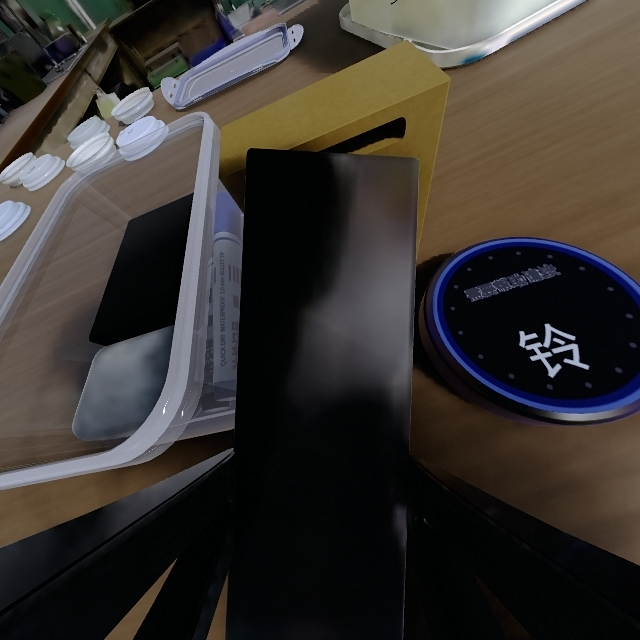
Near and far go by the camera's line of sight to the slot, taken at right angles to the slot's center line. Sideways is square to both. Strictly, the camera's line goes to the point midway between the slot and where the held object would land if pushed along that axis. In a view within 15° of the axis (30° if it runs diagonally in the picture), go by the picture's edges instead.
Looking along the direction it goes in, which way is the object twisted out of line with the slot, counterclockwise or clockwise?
It's twisted 15° clockwise out of line.
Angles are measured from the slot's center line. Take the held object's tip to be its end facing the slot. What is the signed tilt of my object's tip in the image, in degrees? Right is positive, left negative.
21°
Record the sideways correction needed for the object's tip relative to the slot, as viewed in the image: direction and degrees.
Left, 21°
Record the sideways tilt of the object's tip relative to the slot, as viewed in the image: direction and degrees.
Right, 21°
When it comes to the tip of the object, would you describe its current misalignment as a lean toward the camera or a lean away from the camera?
Toward
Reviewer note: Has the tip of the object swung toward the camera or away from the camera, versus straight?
The tip has swung 21° toward the camera.
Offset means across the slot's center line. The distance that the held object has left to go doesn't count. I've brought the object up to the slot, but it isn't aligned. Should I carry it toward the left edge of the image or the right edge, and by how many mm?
The left edge, 2 mm
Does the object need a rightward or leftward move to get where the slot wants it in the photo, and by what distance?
Leftward, 2 mm
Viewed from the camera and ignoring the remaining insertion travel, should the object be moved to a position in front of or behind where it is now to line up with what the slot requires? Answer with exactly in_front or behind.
behind
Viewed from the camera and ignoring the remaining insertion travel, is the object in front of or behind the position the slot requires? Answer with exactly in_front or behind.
in_front
